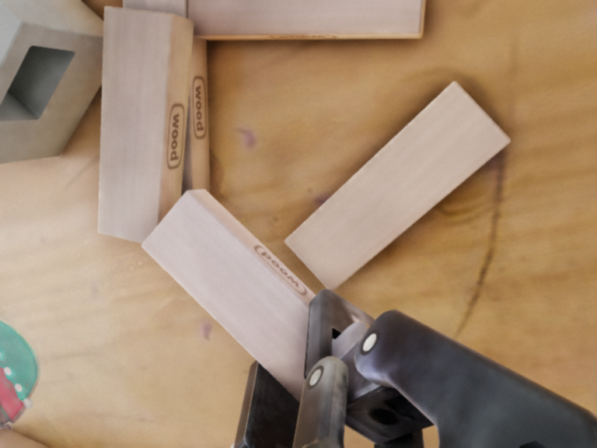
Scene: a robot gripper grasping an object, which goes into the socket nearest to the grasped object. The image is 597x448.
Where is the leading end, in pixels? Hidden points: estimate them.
[173, 216]
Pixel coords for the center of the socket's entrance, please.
[35, 85]
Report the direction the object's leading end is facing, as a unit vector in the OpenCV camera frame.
[-0.72, -0.68, 0.08]
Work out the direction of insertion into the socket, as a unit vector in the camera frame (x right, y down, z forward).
[-0.74, -0.67, 0.06]
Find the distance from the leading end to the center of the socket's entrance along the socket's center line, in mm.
64.1 mm
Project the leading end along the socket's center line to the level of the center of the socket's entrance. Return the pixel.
[34, 87]
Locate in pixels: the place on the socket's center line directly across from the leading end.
[173, 215]
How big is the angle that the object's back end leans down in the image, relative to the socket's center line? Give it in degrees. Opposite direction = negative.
1
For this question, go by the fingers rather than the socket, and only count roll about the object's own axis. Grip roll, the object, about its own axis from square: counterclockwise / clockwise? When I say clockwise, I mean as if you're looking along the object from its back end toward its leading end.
clockwise
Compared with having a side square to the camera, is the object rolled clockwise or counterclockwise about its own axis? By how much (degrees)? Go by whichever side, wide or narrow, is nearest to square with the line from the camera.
counterclockwise, 21°
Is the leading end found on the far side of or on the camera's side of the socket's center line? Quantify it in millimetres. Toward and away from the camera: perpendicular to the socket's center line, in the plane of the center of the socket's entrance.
far side, 0.4 mm
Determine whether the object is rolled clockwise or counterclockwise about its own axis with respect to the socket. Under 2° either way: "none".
clockwise
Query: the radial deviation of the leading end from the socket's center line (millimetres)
0.6 mm
